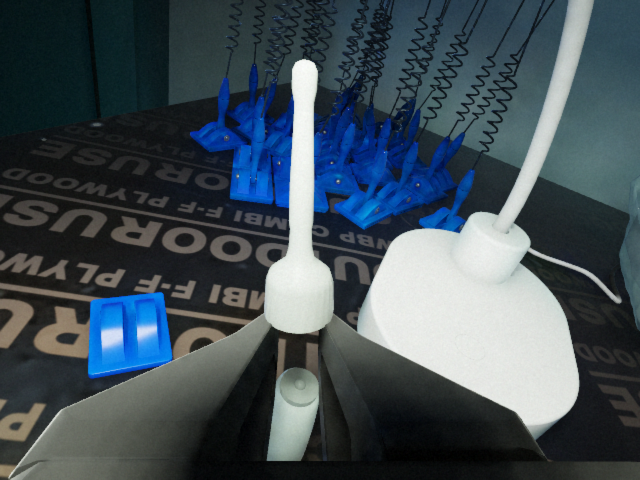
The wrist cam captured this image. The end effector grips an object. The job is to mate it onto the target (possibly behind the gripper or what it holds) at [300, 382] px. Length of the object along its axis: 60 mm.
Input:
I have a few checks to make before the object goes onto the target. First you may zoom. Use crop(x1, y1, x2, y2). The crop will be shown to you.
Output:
crop(140, 140, 460, 460)
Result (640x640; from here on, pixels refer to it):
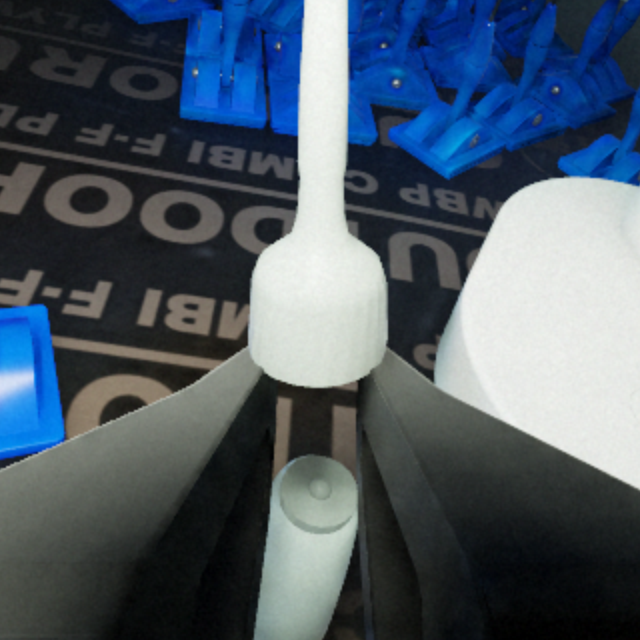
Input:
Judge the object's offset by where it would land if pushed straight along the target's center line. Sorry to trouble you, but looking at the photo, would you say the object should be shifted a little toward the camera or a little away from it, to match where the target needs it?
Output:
away
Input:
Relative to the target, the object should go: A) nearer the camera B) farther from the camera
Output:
B
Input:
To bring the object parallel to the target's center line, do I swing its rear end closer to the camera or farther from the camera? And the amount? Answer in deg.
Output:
closer, 10°
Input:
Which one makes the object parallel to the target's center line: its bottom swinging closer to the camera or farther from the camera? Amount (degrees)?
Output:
farther, 10°
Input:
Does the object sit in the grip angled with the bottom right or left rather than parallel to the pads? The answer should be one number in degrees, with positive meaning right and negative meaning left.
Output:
0
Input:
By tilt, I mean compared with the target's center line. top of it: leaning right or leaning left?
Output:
left
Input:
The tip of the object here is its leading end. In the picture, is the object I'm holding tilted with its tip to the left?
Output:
No
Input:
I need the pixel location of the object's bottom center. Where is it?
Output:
[317, 345]
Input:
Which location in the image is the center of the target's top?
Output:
[321, 484]
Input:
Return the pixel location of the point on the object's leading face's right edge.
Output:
[385, 354]
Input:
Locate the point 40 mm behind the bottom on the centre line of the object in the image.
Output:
[325, 43]
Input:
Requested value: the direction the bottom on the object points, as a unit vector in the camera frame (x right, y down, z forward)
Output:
[-0.04, 0.91, 0.41]
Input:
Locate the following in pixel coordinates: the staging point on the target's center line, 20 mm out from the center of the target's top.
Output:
[348, 411]
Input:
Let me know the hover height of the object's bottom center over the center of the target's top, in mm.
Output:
40 mm
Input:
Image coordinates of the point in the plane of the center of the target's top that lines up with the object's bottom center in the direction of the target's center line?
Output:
[267, 510]
